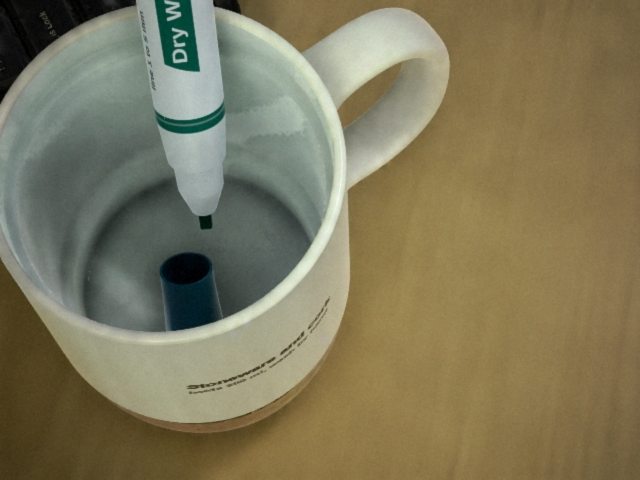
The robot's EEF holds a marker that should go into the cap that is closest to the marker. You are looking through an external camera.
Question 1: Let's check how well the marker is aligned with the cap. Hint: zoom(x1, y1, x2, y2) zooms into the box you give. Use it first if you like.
zoom(140, 80, 340, 280)
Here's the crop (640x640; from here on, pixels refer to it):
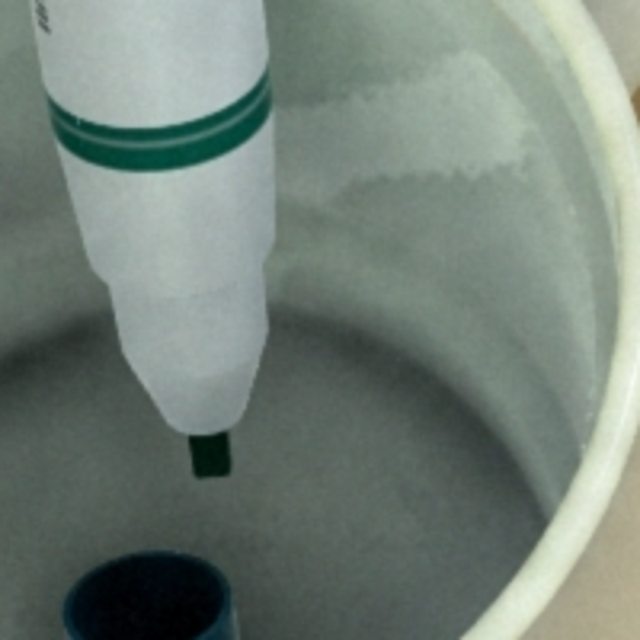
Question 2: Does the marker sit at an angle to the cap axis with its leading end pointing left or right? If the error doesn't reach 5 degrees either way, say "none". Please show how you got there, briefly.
Leading end at (215, 477)
30 mm back along its center line: (173, 182)
If it were straight, that would be at (172, 183)
The difference has a component of 0.7 px right
At about 12.57 px/mm, that's 0.7 / 12.57 = 0.1 mm
Its back end leans asin(0.1 / 30) = 0° that way
Final answer: none
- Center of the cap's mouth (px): (147, 604)
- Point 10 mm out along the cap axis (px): (132, 512)
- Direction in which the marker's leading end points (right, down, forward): [0.07, 0.78, 0.62]
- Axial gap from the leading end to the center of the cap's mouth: 12.3 mm
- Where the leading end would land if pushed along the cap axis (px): (231, 591)
